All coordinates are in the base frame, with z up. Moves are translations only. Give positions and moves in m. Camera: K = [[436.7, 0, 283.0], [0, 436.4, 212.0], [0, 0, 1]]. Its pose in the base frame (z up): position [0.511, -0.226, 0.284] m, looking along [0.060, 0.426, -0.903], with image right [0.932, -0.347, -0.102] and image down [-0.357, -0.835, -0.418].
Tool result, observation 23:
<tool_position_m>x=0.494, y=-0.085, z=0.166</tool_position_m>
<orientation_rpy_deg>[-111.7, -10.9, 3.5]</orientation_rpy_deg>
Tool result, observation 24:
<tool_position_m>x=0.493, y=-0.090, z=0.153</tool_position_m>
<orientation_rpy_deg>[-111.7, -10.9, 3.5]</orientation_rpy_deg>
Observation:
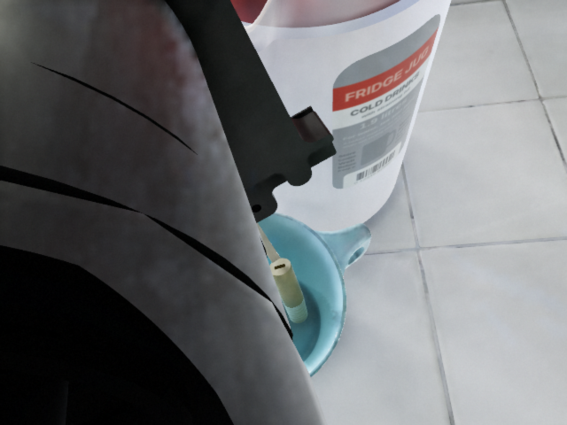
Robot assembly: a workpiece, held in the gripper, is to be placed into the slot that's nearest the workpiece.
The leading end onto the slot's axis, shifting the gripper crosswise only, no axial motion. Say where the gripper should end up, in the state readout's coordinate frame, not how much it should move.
x=0.493, y=-0.092, z=0.154
